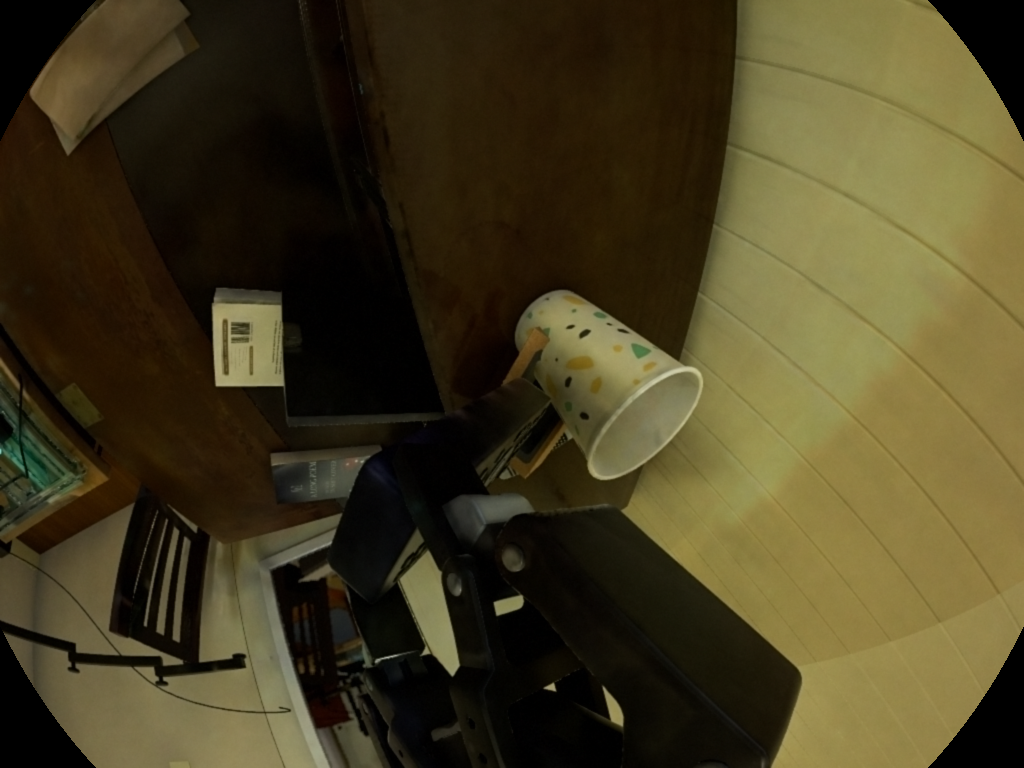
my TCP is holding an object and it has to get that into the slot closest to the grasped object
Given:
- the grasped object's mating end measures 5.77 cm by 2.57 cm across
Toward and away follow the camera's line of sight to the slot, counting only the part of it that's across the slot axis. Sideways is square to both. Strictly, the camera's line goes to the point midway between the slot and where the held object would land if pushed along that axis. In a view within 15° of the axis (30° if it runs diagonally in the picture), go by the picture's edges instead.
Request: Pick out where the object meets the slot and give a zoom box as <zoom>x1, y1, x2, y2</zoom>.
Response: <zoom>240, 190, 670, 620</zoom>
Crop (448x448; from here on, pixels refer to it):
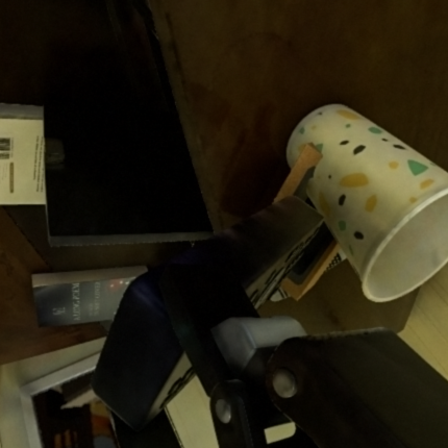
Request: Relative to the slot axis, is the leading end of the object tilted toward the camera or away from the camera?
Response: away
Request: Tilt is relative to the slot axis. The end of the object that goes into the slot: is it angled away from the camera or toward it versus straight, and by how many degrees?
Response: Away from the camera, 8.2°
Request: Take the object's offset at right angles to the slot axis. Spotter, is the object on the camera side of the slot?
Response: No
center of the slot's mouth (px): (305, 228)
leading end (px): (285, 242)
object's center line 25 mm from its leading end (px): (269, 255)
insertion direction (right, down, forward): [0.47, -0.21, 0.86]
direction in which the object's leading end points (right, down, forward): [0.33, -0.19, 0.92]
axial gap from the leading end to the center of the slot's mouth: 20.8 mm
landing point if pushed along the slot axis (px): (300, 232)
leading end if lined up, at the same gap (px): (290, 237)
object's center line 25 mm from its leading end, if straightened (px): (263, 256)
